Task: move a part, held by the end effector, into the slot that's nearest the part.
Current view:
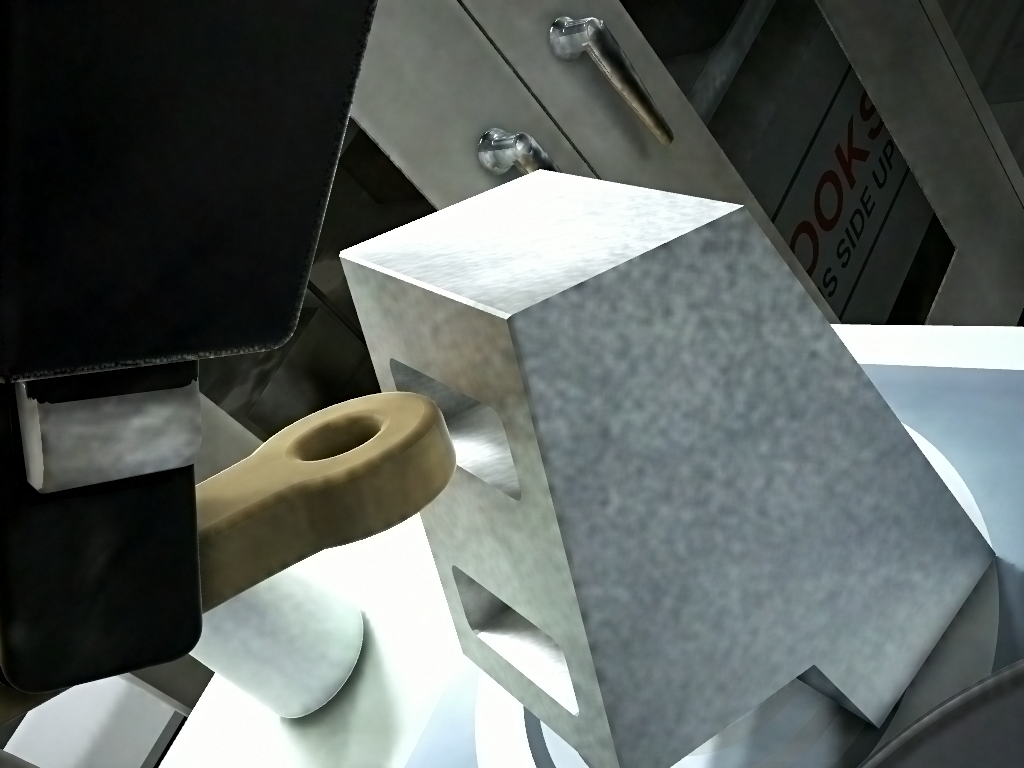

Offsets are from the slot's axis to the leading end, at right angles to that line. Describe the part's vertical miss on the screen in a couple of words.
Too far up
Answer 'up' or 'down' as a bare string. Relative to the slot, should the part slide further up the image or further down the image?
down
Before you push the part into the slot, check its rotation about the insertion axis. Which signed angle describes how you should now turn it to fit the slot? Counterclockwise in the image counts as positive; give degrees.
-5°
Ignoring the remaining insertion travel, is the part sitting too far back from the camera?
No.
